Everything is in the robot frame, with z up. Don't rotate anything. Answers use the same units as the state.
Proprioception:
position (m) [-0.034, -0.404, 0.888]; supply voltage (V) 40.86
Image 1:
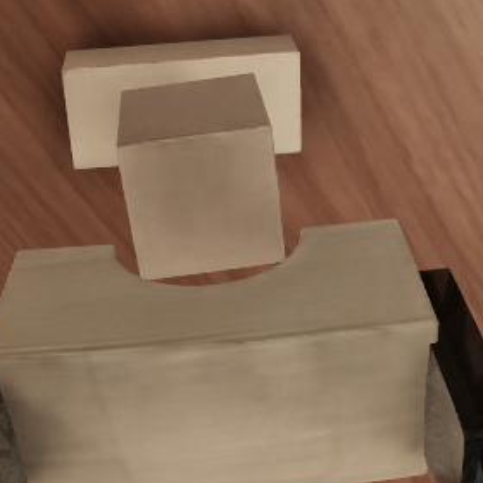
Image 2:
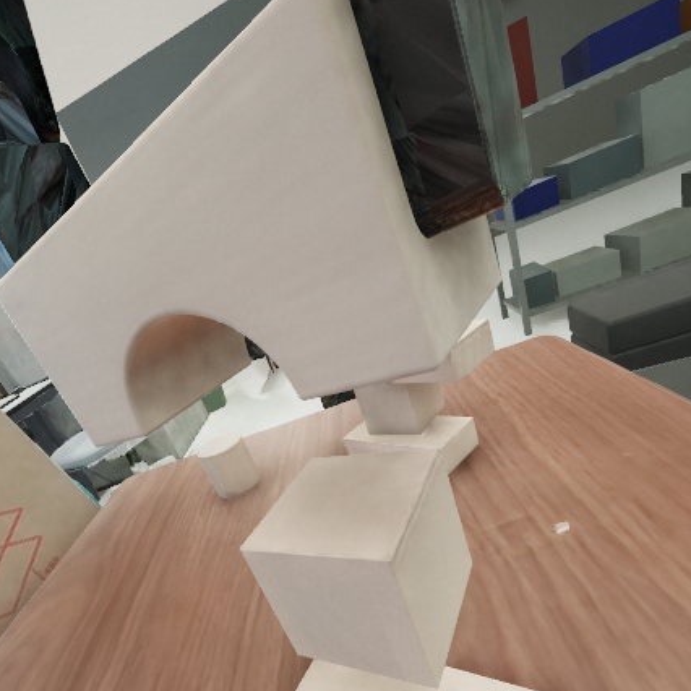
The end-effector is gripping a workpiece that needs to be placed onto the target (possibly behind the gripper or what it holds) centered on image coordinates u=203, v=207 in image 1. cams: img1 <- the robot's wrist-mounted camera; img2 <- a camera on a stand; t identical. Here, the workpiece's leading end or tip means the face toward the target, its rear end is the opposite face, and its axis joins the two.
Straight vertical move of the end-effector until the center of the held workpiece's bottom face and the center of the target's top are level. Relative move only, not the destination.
[0.000, 0.000, -0.026]

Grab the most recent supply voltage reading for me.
40.86 V
